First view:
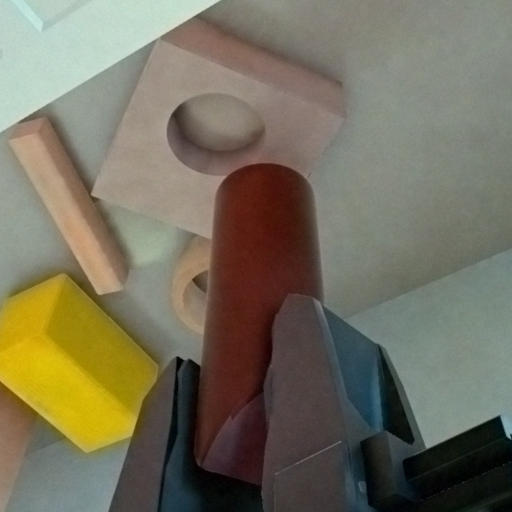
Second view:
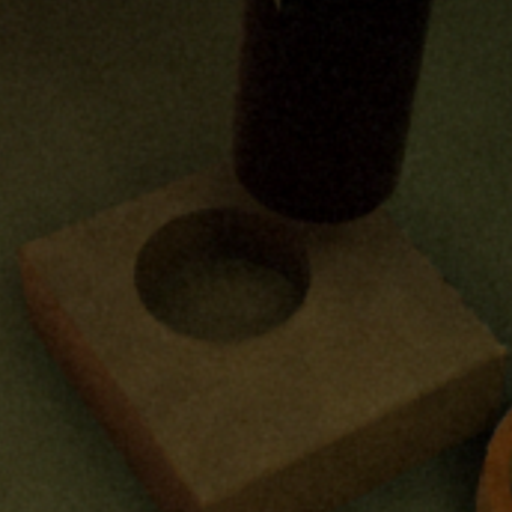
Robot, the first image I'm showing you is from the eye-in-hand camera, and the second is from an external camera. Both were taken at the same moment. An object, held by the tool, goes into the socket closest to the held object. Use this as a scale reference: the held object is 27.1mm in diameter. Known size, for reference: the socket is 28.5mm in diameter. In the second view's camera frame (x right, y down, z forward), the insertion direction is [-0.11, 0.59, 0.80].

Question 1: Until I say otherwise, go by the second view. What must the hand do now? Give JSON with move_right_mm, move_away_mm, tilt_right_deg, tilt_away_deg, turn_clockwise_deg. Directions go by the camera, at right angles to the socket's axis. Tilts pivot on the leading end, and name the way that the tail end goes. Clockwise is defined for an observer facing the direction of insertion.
{"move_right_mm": -14.9, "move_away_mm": -7.5, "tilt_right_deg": -4, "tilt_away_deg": 1, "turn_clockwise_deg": 0}
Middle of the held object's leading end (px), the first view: (265, 200)
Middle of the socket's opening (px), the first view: (216, 135)
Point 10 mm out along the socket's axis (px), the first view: (213, 155)
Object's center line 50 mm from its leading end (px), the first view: (265, 363)
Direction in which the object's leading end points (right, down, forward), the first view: [-0.03, -0.56, 0.83]
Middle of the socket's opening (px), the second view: (223, 272)
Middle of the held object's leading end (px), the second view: (316, 160)
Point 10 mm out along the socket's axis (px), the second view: (221, 232)
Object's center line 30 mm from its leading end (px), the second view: (334, 19)
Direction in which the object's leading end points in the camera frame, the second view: [-0.18, 0.58, 0.80]
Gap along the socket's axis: 18.7 mm
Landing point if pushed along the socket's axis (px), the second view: (314, 238)
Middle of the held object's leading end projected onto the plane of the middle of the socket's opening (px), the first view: (266, 160)
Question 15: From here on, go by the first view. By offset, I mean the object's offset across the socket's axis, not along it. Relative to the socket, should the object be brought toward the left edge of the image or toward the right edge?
It should be brought toward the left edge.
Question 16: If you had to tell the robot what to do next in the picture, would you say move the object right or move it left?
I'd say move it left.
